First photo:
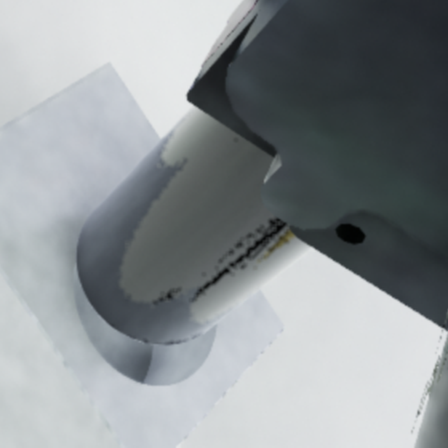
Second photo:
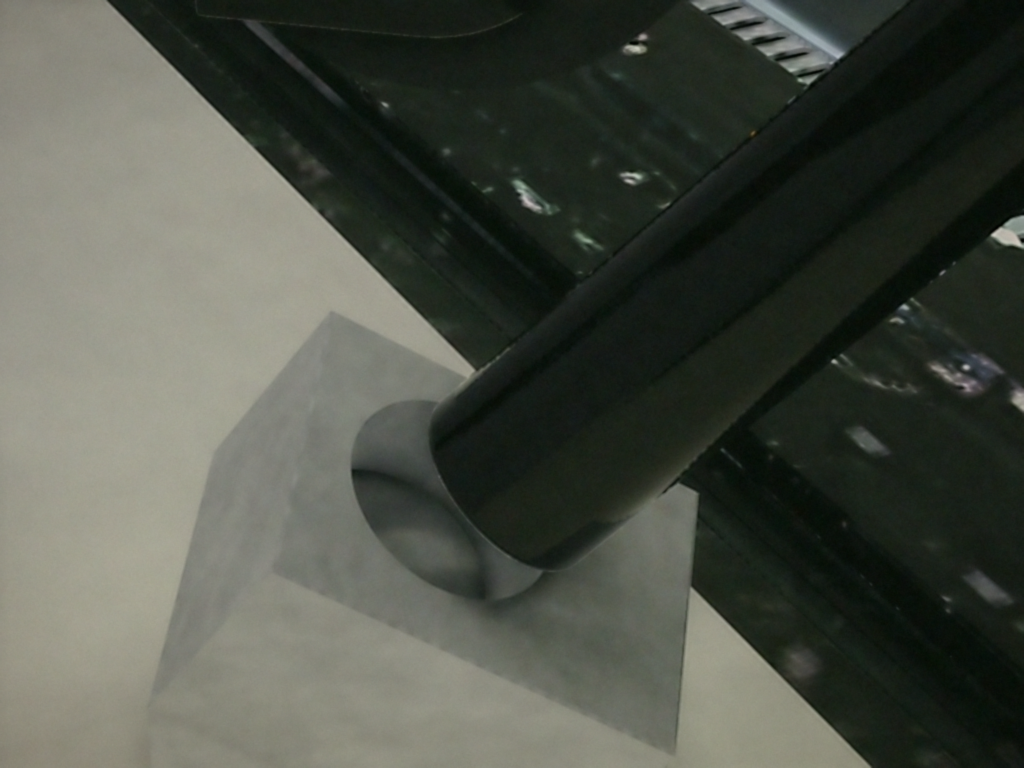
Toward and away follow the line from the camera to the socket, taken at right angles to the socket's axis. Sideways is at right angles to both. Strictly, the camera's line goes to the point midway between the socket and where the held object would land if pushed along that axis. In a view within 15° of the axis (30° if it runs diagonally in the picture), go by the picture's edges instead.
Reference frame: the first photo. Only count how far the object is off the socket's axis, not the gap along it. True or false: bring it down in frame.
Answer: True
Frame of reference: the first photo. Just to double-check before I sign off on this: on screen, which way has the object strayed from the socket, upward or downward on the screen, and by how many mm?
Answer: Upward, 5.2 mm
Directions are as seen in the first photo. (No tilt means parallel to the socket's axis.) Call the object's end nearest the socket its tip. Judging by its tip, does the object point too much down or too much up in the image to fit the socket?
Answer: down
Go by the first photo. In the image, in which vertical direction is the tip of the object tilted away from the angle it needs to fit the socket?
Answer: Down
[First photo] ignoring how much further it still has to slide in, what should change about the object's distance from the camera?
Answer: make it farther
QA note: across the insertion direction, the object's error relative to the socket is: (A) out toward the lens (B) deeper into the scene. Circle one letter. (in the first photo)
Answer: A
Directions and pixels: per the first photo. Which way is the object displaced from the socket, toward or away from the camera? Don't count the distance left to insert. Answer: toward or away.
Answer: toward
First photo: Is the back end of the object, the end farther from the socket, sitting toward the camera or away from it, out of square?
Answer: Toward the camera
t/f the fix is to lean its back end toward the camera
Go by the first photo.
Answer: false
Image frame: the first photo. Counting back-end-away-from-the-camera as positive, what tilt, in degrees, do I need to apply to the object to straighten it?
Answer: 14 degrees
